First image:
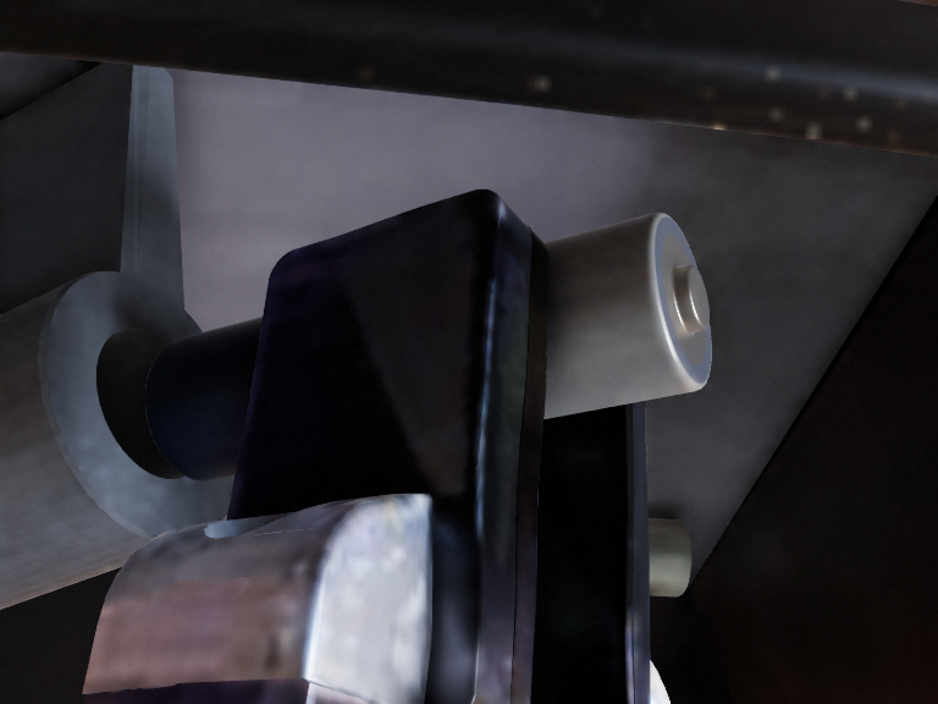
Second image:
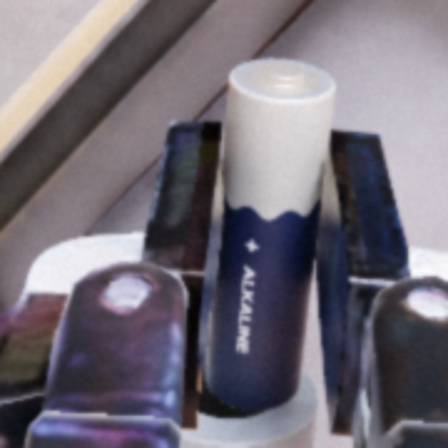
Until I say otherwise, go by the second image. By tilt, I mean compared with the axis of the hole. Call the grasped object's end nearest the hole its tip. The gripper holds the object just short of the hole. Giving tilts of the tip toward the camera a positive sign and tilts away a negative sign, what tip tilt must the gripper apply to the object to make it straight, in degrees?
+10°
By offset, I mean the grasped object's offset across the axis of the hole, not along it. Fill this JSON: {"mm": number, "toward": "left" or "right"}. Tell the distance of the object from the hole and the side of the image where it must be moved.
{"mm": 3.5, "toward": "left"}
